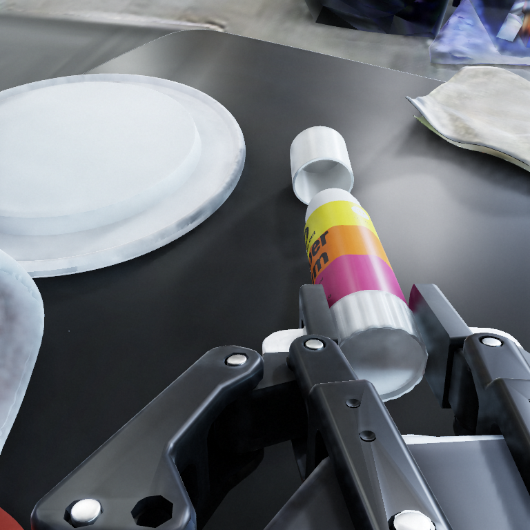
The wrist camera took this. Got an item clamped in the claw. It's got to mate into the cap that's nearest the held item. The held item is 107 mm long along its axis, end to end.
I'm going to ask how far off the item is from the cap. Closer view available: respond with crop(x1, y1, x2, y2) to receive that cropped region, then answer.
crop(160, 120, 470, 430)
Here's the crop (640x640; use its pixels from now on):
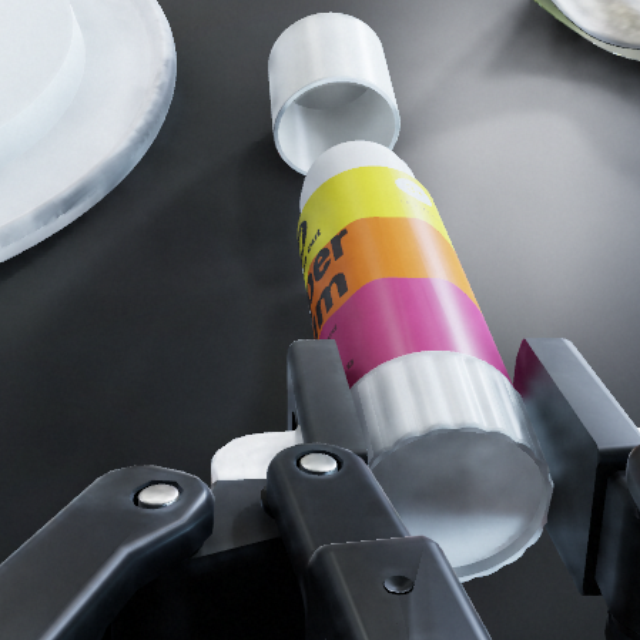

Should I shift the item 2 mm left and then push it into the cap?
No. Tilt the item's rear end 2.8° left and 14.2° away from the camera, pivoting on its leading end. Then make that move, and push it straight in.

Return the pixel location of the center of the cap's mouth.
[336, 130]

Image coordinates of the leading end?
[355, 189]

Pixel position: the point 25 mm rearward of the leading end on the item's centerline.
[370, 240]

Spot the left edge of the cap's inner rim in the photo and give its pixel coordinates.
[278, 141]

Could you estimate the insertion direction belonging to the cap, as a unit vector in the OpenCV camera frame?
[-0.02, -0.71, 0.71]

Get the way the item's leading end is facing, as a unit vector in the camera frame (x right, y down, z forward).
[-0.01, -0.51, 0.86]

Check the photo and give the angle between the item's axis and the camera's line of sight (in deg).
25.9

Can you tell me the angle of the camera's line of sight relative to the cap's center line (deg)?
36.8

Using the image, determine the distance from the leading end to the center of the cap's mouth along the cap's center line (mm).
23

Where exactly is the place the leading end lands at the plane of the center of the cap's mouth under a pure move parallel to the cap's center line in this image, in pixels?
[345, 129]
